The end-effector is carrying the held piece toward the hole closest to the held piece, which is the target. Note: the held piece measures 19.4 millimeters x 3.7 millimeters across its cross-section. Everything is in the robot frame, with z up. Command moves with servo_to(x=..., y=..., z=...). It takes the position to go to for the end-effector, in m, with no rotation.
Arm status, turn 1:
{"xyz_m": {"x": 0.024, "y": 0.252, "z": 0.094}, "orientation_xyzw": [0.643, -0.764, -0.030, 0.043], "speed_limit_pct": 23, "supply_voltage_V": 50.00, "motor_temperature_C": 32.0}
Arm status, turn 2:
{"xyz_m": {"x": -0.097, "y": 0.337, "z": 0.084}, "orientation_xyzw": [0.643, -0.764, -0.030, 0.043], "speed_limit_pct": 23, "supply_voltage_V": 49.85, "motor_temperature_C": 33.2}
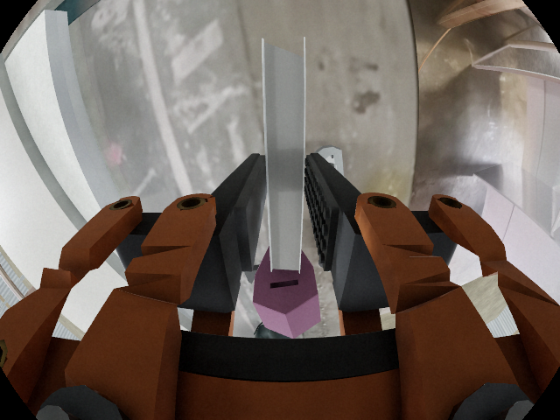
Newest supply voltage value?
49.85 V
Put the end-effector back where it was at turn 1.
servo_to(x=0.024, y=0.252, z=0.094)
